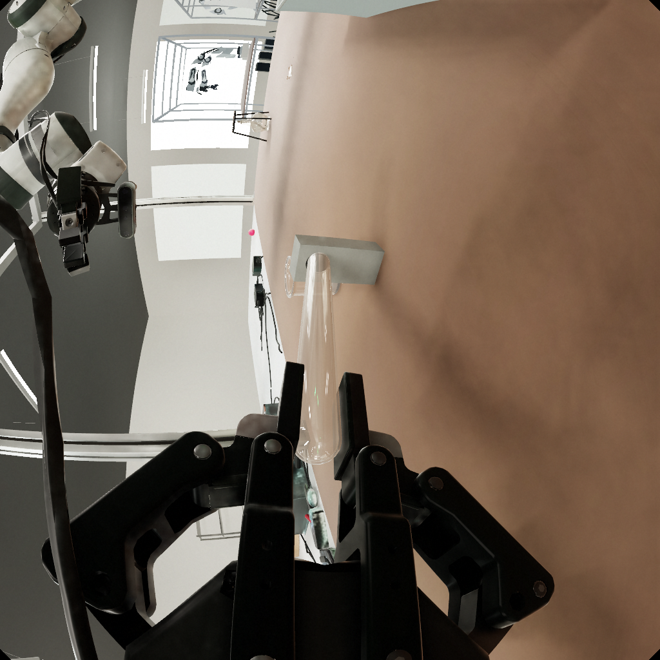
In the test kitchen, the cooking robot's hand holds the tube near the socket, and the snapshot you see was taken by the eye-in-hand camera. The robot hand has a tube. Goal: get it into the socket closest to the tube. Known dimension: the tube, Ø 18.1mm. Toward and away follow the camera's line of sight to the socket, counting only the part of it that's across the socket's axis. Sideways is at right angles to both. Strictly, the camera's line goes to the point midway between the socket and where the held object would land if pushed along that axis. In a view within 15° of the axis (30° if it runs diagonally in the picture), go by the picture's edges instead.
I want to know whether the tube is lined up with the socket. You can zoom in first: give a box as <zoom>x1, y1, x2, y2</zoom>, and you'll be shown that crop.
<zoom>280, 230, 380, 330</zoom>
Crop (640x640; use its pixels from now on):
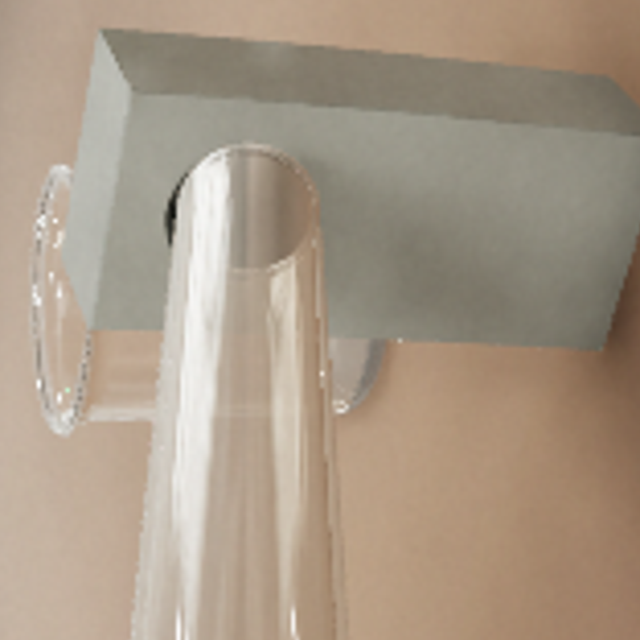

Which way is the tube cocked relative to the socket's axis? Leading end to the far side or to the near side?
Far side

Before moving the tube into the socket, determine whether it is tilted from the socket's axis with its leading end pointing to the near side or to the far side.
Far side

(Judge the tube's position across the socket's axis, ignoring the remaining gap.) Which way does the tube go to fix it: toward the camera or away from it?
Away from the camera, 1.5 mm.

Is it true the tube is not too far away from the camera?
Yes

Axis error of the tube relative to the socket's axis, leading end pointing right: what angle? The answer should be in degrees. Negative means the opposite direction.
10

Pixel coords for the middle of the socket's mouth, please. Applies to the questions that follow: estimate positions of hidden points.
x=238, y=214

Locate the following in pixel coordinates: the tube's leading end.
x=248, y=210

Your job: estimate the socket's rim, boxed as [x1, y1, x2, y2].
[165, 147, 311, 280]

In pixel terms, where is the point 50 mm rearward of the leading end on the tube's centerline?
x=245, y=379

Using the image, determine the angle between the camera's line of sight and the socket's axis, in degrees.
31 degrees

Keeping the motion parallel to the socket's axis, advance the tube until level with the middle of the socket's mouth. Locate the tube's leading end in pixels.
x=243, y=200
